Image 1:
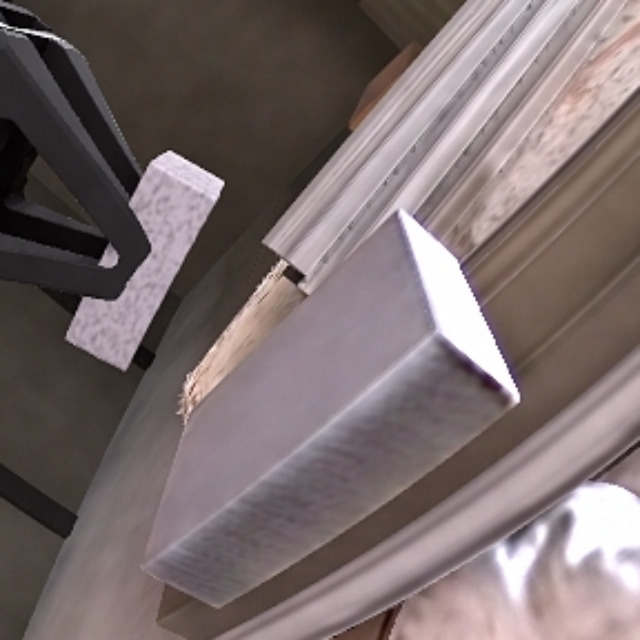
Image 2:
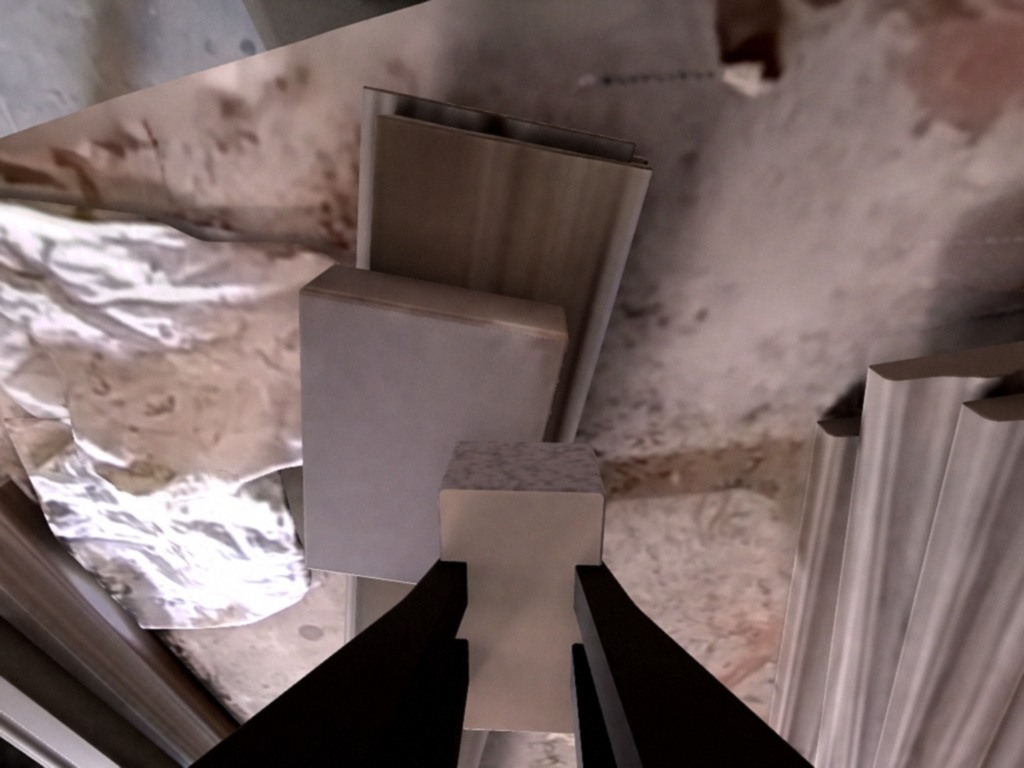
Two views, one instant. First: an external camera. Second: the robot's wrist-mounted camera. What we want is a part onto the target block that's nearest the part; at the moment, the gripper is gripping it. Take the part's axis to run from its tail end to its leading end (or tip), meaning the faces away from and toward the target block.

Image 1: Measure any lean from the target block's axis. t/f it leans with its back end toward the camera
false
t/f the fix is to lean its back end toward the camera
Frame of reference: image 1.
true
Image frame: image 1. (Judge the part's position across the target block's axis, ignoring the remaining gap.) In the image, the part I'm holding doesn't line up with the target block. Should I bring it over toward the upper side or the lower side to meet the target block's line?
lower
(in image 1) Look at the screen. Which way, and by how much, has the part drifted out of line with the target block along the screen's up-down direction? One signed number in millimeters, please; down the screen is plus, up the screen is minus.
-8.4 mm
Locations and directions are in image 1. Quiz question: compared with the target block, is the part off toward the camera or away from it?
Away from it
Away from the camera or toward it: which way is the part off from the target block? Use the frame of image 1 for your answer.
away
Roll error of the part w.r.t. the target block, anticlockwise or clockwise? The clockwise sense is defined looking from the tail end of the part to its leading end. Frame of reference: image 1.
Anticlockwise
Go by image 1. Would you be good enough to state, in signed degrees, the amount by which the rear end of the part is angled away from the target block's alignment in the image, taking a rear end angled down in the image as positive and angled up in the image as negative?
+10.0°
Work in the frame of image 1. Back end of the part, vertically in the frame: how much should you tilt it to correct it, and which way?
10.0°, up
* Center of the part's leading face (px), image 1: [175, 274]
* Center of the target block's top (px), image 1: [270, 385]
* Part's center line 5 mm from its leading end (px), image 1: [160, 266]
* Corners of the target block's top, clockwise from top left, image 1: [187, 409], [398, 202], [439, 329], [137, 571]
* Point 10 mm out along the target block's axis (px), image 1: [239, 362]
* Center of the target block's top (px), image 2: [416, 471]
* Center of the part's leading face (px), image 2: [522, 556]
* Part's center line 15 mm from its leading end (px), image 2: [520, 603]
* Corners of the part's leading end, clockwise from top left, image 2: [453, 439], [594, 442], [581, 657], [461, 652]
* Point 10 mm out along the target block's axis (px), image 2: [409, 494]
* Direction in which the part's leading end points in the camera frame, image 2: [0.04, -0.30, 0.95]
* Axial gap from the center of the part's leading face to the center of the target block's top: 33.4 mm
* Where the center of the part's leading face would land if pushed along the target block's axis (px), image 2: [524, 466]
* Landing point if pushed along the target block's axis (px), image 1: [262, 341]
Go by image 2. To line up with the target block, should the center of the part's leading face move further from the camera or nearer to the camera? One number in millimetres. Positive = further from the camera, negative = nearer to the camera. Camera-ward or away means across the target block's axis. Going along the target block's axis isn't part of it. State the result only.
8.7
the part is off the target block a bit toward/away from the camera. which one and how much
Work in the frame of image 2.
toward, 8.7 mm
